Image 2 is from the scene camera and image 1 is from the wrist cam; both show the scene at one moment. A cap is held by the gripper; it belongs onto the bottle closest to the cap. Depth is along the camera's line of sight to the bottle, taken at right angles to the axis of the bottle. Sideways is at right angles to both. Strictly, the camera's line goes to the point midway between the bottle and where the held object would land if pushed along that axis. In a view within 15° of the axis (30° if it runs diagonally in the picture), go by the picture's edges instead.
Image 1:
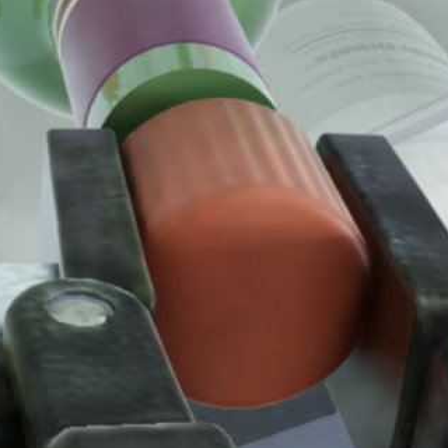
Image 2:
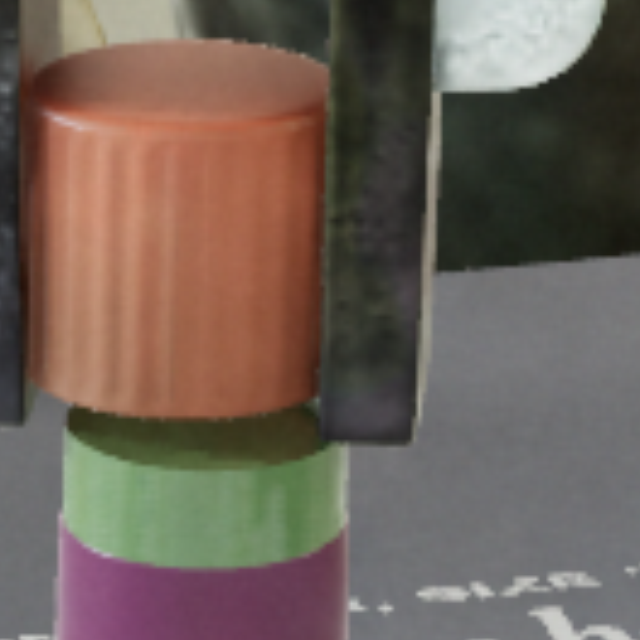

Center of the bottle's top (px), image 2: (206, 419)
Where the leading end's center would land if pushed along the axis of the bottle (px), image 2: (182, 401)
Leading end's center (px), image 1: (211, 204)
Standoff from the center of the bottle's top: 3 mm

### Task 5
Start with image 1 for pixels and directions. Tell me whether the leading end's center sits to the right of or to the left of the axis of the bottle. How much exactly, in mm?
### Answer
0 mm
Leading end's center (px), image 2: (183, 365)
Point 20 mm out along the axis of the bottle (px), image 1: (221, 247)
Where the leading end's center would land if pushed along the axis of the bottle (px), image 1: (207, 192)

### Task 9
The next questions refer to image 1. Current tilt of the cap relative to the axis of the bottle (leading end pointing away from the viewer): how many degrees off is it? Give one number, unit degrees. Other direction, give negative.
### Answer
0
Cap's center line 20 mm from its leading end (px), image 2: (187, 104)
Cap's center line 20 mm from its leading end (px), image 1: (245, 297)
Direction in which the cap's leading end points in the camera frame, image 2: [-0.02, 0.94, 0.34]
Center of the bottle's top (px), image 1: (190, 161)

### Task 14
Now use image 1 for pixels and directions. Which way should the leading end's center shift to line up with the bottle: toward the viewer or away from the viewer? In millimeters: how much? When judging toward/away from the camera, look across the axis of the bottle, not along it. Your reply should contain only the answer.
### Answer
Toward, 4 mm

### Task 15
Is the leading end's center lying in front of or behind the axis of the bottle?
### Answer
Behind
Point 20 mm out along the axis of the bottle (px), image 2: (211, 157)

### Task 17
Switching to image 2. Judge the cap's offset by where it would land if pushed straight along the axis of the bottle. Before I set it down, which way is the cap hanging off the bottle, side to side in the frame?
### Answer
Left

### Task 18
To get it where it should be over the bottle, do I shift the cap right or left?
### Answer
right
